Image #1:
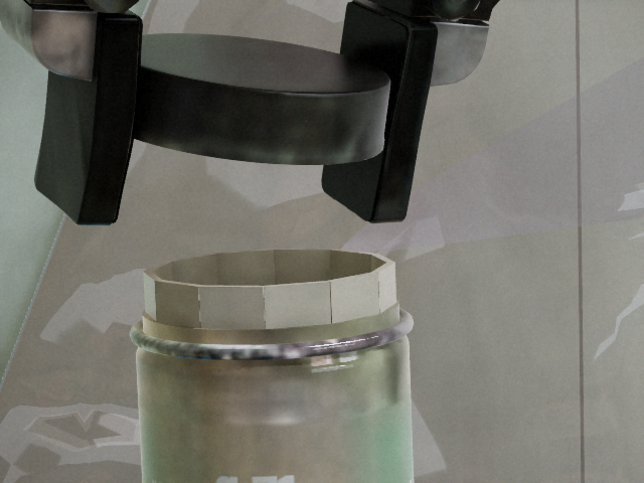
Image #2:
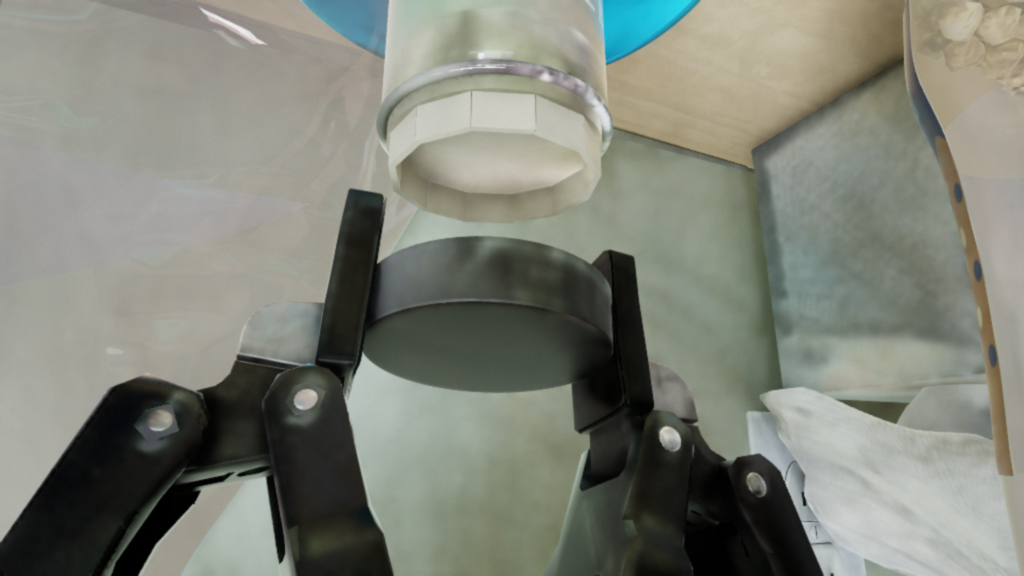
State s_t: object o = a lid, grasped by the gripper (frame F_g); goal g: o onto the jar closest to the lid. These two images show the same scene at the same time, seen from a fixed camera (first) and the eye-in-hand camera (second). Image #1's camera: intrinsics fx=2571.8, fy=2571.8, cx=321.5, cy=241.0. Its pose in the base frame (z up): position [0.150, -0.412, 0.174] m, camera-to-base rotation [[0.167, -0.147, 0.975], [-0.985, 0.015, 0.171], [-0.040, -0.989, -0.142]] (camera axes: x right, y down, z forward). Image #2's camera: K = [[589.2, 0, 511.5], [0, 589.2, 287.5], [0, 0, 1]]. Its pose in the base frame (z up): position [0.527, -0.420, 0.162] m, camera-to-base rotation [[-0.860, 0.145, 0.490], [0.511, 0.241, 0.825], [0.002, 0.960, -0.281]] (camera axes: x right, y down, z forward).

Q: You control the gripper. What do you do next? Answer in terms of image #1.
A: Swing the lid's tail end 9° left and 6° away from the camera, pivoting on its leading end. Move the lid 3.6 mm right and 4.8 mm towards the camera. Then push it straight on.
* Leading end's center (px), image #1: [242, 130]
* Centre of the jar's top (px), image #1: [268, 266]
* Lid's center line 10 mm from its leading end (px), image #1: [248, 74]
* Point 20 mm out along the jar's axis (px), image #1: [263, 153]
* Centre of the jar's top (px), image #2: [494, 183]
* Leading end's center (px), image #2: [489, 299]
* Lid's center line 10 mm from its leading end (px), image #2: [487, 345]
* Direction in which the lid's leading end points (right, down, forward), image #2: [0.02, -0.89, 0.46]
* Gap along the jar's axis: 23.6 mm
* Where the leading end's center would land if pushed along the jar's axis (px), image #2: [490, 195]
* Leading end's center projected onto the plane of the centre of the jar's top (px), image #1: [248, 263]
